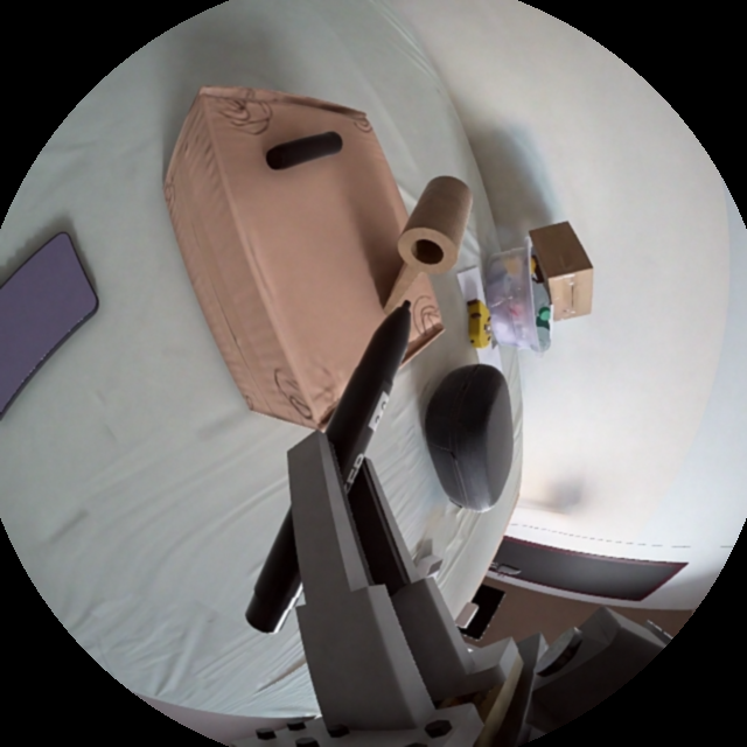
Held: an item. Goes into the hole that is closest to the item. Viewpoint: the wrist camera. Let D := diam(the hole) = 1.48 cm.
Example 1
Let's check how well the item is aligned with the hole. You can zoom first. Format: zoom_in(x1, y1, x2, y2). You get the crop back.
zoom_in(300, 210, 520, 430)
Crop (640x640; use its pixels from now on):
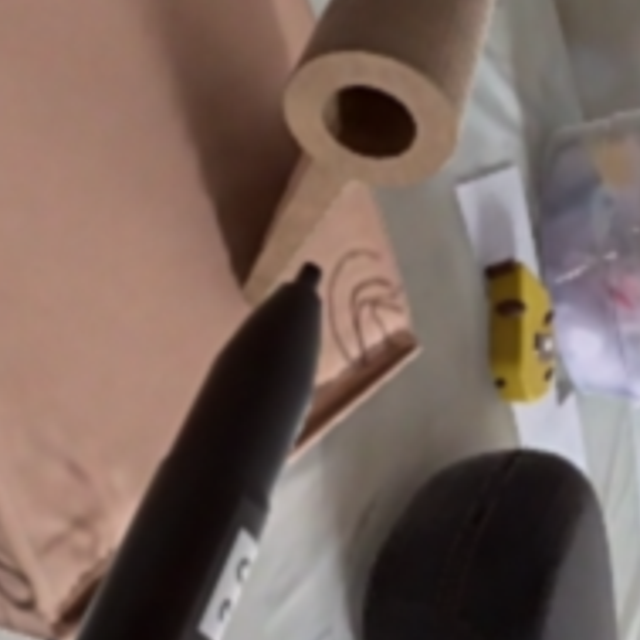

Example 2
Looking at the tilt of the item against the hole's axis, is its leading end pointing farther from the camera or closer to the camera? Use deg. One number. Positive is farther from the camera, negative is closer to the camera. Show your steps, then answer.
Leading end at (315, 263)
50 mm back along its center line: (174, 578)
If it were straight, that would be at (187, 588)
The difference has a component of 3.8 px closer to the camera
At about 1.64 px/mm, that's 3.8 / 1.64 = 2.3 mm
Its back end leans asin(2.3 / 50) = 3° that way, so its leading end points farther from the camera
=> 3

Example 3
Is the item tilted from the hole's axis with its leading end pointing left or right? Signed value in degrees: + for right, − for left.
2

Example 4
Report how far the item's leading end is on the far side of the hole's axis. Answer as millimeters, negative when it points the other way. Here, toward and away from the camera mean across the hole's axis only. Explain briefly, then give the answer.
Leading end at (315, 263), hole at (368, 123)
Gap along the axis ≈ 23.1 mm
Pushed straight in, it lands at (356, 156)
Its miss has a component of 35.2 px farther from the camera
Scale that way ≈ 4.45 px/mm
Offset = 35.2 / 4.45 = 7.9 mm
=> 7.9
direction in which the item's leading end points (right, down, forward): [0.38, -0.85, 0.37]
